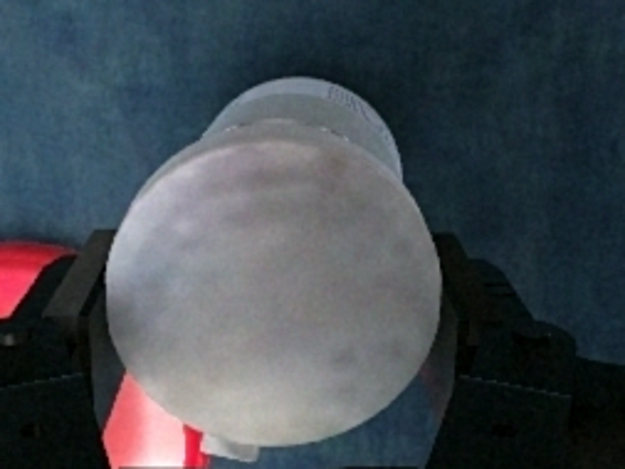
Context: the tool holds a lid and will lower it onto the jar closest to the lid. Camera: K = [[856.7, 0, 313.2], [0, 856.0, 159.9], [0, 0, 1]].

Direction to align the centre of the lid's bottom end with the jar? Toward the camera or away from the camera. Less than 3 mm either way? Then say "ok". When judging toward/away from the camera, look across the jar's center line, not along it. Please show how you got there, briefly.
Leading end at [274, 275], jar at [280, 239]
Gap along the axis ≈ 25.3 mm
Pushed straight on, it lands at [290, 221]
Its miss has a component of 19.5 px toward the camera
Scale that way ≈ 4.82 px/mm
Offset = 19.5 / 4.82 = 4.0 mm
Final answer: Away
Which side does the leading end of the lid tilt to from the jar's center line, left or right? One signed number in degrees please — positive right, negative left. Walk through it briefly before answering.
Leading end at [274, 275]
10 mm back along its center line: [274, 302]
If it were straight, that would be at [267, 302]
The difference has a component of 7.1 px right
At about 6.53 px/mm, that's 7.1 / 6.53 = 1.1 mm
Its rear end leans asin(1.1 / 10) = 6° that way, so its leading end points left
Final answer: -6
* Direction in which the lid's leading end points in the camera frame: [-0.03, -0.29, 0.96]
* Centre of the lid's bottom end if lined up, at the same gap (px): [263, 295]
